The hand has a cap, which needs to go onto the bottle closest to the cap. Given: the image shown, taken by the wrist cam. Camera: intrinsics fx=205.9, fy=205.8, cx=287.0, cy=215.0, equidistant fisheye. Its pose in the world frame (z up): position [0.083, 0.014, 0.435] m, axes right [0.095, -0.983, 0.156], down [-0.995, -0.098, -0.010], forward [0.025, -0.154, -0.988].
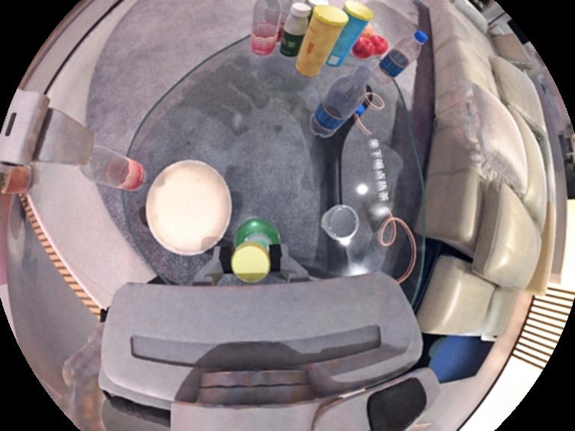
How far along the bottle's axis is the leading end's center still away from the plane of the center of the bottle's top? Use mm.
Unclear from nearly end-on: probably 29 to 50 mm. A look from the side would help.

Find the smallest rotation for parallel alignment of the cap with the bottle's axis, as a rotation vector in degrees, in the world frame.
[2, 0, 0]

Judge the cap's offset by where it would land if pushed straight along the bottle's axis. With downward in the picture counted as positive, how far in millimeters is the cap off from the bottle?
+3 mm
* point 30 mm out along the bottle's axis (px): (258, 255)
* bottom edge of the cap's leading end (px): (252, 276)
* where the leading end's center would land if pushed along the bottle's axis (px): (252, 252)

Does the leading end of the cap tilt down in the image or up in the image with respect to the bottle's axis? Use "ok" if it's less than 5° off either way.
ok
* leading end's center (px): (251, 259)

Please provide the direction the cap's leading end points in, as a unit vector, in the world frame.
[-0.01, -0.03, -1.00]

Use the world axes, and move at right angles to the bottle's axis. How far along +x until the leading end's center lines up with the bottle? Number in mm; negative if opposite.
3
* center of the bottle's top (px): (258, 250)
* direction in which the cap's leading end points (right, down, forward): [-0.13, 0.02, 0.99]
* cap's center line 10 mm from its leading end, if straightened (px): (251, 261)
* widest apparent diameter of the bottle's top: 25 px
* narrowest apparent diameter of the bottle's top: 25 px

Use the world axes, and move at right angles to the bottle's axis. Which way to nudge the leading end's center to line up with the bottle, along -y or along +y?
-y
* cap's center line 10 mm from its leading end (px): (251, 261)
